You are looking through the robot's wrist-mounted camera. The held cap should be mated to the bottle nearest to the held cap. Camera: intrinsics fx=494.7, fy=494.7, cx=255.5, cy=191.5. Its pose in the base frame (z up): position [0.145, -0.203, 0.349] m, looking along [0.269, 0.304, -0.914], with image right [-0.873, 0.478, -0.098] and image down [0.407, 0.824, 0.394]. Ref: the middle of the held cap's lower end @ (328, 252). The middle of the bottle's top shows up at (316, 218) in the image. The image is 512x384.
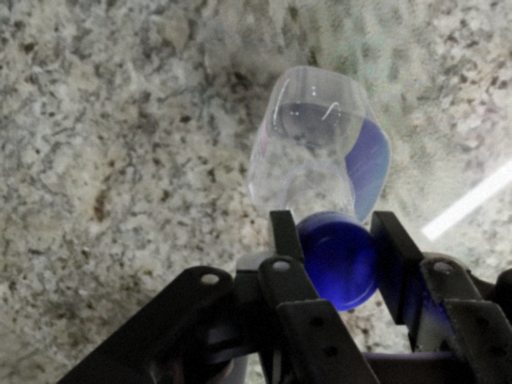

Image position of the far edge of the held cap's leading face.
(332, 294)
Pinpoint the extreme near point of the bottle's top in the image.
(314, 188)
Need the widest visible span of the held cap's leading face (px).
87
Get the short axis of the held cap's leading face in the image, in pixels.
83
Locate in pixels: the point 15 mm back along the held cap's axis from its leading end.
(337, 265)
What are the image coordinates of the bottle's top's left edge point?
(283, 220)
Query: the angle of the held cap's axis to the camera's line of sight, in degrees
19
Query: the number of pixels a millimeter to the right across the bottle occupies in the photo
2.6
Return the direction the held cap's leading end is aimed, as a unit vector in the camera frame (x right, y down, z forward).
[-0.04, -0.15, 0.99]
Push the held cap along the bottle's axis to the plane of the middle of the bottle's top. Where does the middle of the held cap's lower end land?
(326, 227)
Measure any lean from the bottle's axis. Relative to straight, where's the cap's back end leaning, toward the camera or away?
It's leaning toward the camera.
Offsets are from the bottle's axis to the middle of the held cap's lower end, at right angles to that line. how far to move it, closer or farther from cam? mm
closer, 3.9 mm
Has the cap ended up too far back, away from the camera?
Yes
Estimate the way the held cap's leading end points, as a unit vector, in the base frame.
[0.24, 0.15, -0.96]
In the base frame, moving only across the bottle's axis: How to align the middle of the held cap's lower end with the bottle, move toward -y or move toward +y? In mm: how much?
5.1 mm -y
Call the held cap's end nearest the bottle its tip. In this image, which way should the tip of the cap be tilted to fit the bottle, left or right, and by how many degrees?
Right, 9 degrees
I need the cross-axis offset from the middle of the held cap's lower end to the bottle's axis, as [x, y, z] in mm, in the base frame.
[1.9, -5.1, 0.0]
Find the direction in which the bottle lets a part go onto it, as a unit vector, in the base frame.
[0.00, 0.00, -1.00]
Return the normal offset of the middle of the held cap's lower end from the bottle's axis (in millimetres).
5.4
